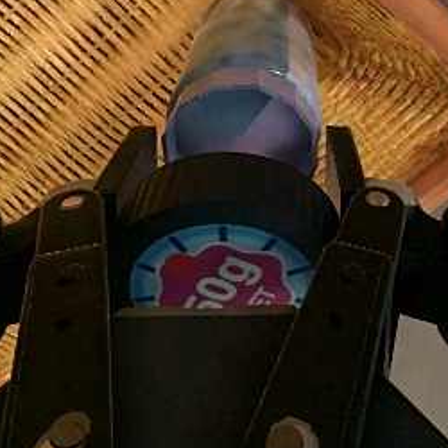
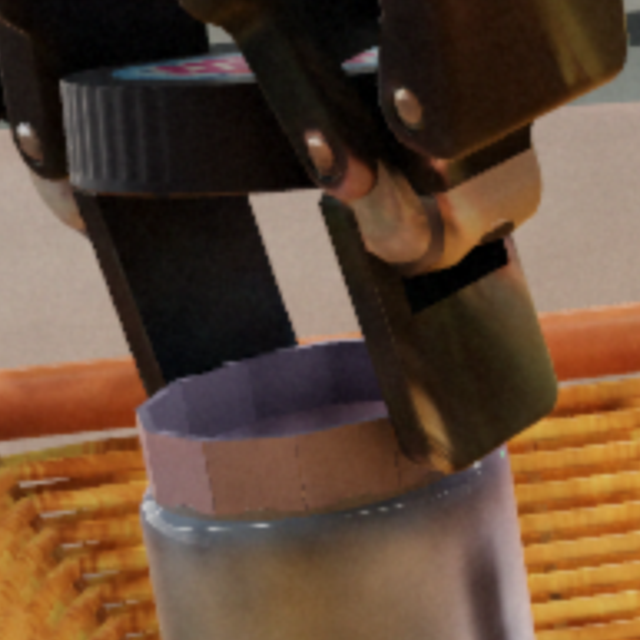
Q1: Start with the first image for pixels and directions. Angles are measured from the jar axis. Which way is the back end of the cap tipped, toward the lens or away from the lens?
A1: Away from the lens

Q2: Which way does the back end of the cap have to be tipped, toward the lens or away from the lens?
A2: Toward the lens

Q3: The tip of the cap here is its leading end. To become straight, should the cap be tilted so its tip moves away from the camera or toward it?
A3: It should be tilted so its tip moves away from the camera.
